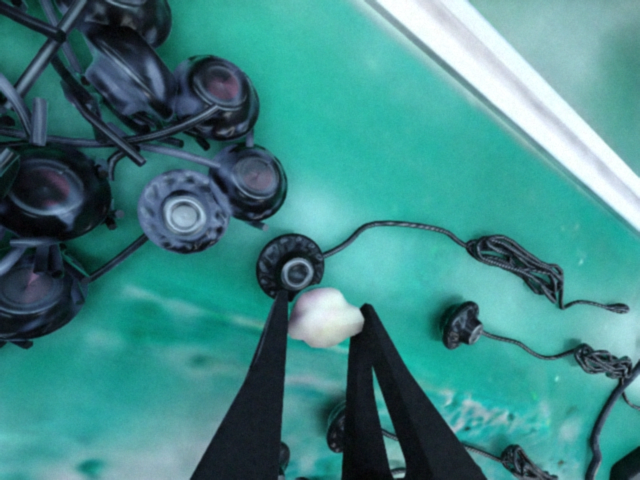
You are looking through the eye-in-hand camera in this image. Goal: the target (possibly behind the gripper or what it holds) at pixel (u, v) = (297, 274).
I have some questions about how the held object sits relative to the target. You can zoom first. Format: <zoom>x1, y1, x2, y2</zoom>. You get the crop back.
<zoom>230, 250, 350, 370</zoom>
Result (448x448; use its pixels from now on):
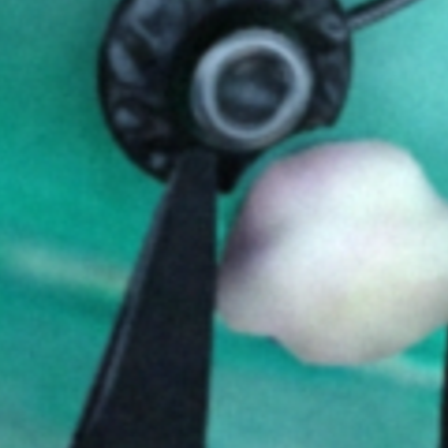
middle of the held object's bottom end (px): (329, 225)
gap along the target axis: 33.6 mm
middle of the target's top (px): (253, 90)
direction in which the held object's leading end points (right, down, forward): [-0.17, -0.24, 0.96]
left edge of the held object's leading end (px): (223, 232)
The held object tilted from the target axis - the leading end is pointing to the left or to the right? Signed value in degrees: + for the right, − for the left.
12
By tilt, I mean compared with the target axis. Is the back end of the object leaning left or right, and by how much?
Left, 12°
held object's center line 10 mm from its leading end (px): (344, 267)
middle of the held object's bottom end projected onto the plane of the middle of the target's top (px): (246, 136)
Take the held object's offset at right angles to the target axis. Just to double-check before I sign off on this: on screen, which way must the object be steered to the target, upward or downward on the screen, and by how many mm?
Upward, 6.7 mm
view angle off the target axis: 24°
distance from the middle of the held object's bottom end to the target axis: 6.8 mm
